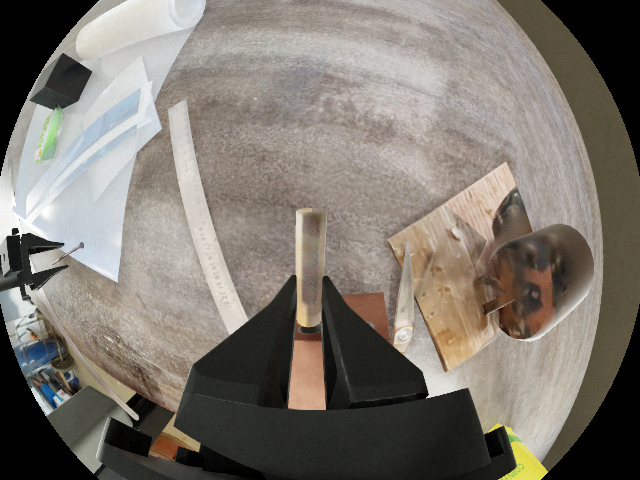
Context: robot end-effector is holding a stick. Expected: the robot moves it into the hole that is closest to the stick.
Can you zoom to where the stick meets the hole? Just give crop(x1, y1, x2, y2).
crop(230, 220, 380, 370)
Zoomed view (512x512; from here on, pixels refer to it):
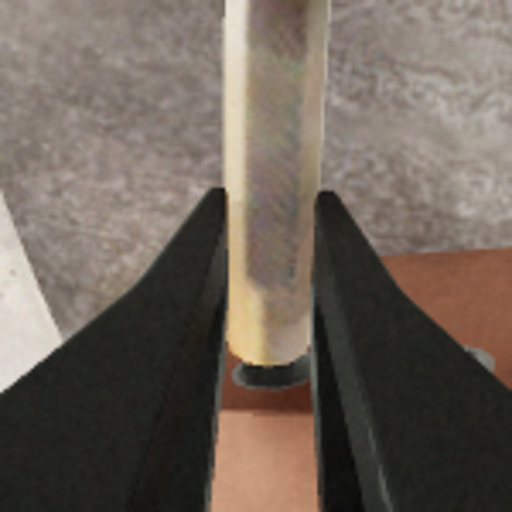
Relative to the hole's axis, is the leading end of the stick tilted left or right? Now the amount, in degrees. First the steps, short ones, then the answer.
Leading end at (268, 339)
50 mm back along its center line: (273, 57)
If it were straight, that would be at (228, 39)
The difference has a component of 40.0 px right
At about 6.85 px/mm, that's 40.0 / 6.85 = 5.8 mm
Its rear end leans asin(5.8 / 50) = 7° that way, so its leading end points left
Answer: left, 7°
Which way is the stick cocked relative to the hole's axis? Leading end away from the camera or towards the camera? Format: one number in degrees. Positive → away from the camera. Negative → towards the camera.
+18
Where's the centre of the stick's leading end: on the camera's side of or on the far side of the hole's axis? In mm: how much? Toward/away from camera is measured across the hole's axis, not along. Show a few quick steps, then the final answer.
Leading end at (268, 339), hole at (277, 369)
Gap along the axis ≈ 9.8 mm
Pushed straight in, it lands at (276, 389)
Its miss has a component of 19.8 px towards the camera
Scale that way ≈ 2.48 px/mm
Offset = 19.8 / 2.48 = 8.0 mm
Answer: camera's side, 8.0 mm
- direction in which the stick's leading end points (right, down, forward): [-0.04, 0.93, 0.36]
